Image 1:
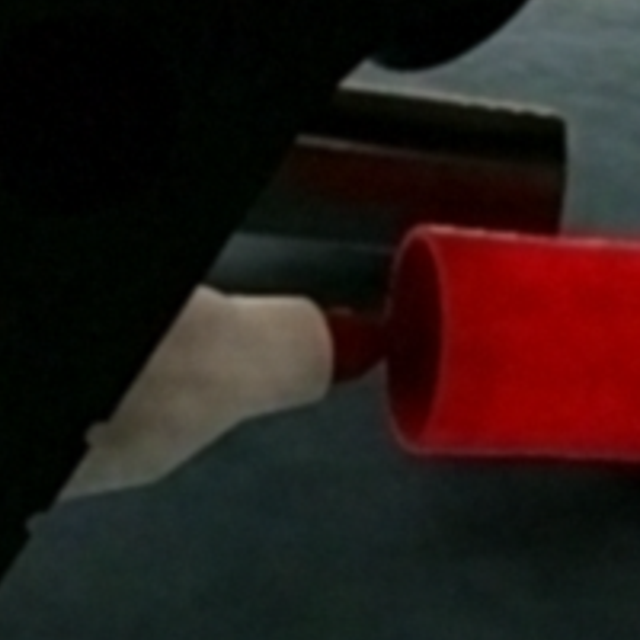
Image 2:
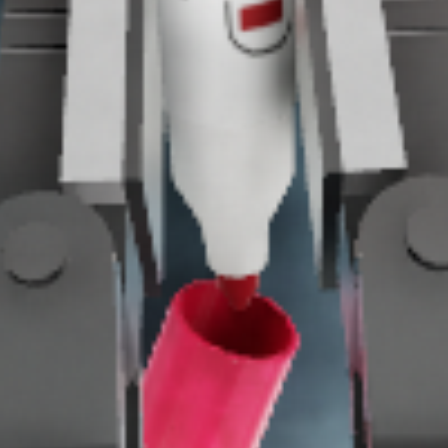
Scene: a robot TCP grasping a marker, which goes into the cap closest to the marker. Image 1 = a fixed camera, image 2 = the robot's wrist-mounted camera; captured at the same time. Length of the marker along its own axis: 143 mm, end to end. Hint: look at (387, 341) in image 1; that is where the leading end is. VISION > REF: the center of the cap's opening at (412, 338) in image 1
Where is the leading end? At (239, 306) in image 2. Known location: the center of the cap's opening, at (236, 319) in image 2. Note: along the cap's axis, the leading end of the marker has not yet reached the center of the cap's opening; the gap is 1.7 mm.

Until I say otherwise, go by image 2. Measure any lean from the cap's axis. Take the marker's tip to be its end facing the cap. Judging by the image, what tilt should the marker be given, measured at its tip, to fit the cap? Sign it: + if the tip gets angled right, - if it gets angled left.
-20°
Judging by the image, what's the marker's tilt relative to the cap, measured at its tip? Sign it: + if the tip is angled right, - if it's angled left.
20°
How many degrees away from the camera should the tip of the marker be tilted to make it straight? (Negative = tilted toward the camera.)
-6°
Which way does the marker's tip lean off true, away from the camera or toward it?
Away
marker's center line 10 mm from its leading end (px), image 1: (246, 356)
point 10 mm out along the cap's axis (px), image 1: (256, 330)
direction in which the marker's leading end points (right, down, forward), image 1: [0.75, -0.15, 0.64]
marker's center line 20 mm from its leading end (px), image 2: (231, 148)
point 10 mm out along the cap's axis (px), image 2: (264, 246)
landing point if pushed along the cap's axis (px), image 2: (234, 318)
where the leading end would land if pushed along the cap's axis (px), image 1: (412, 343)
